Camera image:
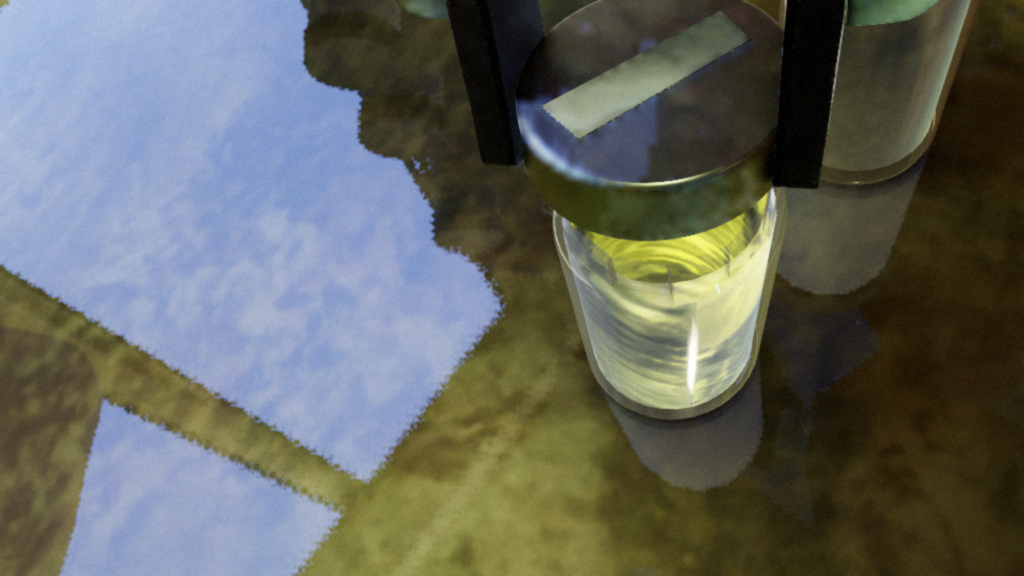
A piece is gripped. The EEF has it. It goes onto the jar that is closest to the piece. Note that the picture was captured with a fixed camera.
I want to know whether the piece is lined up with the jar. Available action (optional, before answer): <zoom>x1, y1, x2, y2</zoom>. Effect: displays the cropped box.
<zoom>420, 0, 810, 390</zoom>
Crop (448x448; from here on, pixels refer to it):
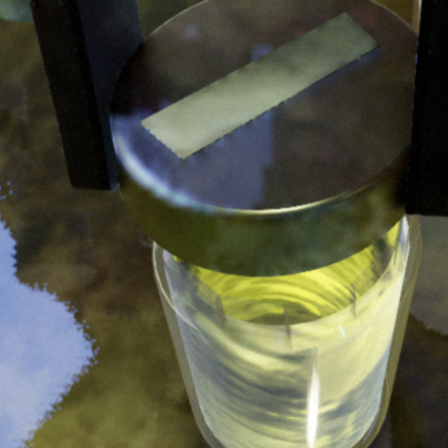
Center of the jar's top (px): [278, 194]
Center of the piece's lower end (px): [269, 152]
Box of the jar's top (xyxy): [147, 90, 415, 311]
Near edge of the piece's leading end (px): [286, 277]
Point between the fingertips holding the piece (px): [272, 180]
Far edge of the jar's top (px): [264, 90]
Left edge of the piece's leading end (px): [118, 173]
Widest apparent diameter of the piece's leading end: 312 px
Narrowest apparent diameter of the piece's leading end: 229 px
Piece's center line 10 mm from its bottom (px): [265, 104]
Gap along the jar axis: 2.7 mm
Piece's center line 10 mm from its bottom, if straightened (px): [263, 110]

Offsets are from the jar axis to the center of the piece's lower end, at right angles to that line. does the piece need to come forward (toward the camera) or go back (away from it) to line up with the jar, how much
forward, 5.7 mm

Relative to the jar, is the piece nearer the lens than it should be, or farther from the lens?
Farther

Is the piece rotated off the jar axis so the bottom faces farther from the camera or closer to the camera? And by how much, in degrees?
Closer, 6°

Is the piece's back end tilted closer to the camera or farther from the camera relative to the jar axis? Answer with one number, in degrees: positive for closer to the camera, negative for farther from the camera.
-6

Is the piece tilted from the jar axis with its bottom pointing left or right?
Left

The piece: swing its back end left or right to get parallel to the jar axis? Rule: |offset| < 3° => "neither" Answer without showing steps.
neither
